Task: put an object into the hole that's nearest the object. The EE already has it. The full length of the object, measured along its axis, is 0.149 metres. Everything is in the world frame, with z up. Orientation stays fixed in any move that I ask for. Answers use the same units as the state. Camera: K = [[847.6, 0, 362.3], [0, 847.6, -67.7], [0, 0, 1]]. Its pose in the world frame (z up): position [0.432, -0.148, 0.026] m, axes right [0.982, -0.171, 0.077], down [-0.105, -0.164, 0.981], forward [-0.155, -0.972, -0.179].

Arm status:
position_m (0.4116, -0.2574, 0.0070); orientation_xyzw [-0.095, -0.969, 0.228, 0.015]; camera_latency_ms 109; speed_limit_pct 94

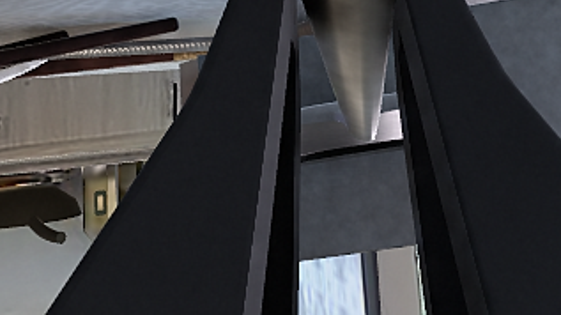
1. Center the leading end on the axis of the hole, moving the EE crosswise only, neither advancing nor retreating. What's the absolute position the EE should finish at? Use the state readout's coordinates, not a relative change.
(0.4108, -0.2574, 0.0075)

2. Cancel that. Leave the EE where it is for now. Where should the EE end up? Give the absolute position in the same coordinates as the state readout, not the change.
(0.4116, -0.2574, 0.0070)
